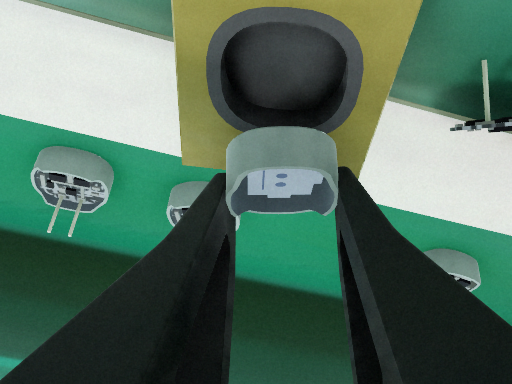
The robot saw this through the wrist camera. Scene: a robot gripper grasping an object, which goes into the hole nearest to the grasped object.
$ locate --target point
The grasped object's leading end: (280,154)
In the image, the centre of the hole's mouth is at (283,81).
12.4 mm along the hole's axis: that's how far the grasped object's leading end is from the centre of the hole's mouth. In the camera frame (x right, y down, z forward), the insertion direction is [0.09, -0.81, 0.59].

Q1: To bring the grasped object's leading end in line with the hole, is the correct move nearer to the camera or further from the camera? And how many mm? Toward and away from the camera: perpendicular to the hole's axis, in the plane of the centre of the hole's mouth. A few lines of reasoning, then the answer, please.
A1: Leading end at (280,154), hole at (283,81)
Gap along the axis ≈ 12.4 mm
Pushed straight in, it lands at (283,116)
Its miss has a component of 34.3 px further from the camera
Scale that way ≈ 3.05 px/mm
Offset = 34.3 / 3.05 = 11.2 mm
=> 11.2 mm nearer

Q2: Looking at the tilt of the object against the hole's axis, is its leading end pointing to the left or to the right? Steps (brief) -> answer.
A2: Leading end at (280,154)
10 mm back along its center line: (281,194)
If it were straight, that would be at (277,189)
The difference has a component of 4.7 px to the right
At about 4.47 px/mm, that's 4.7 / 4.47 = 1.1 mm
Its rear end leans asin(1.1 / 10) = 6° that way, so its leading end points to the left
=> Left

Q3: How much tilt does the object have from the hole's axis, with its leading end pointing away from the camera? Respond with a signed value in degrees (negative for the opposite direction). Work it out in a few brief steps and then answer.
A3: Leading end at (280,154)
10 mm back along its center line: (281,194)
If it were straight, that would be at (277,189)
The difference has a component of 6.4 px further from the camera
At about 2.63 px/mm, that's 6.4 / 2.63 = 2.4 mm
Its rear end leans asin(2.4 / 10) = 14° that way, so its leading end points nearer to the camera
=> -14

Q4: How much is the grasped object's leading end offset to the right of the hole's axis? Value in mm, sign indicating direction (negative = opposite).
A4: 0.8

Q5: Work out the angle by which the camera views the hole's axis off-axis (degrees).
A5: 43

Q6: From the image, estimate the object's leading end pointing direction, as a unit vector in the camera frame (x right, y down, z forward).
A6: [-0.01, -0.93, 0.37]

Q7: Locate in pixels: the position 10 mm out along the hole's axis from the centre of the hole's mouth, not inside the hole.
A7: (280,113)

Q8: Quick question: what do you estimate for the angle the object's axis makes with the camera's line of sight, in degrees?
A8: 64

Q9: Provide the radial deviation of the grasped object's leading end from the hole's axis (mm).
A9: 11.3
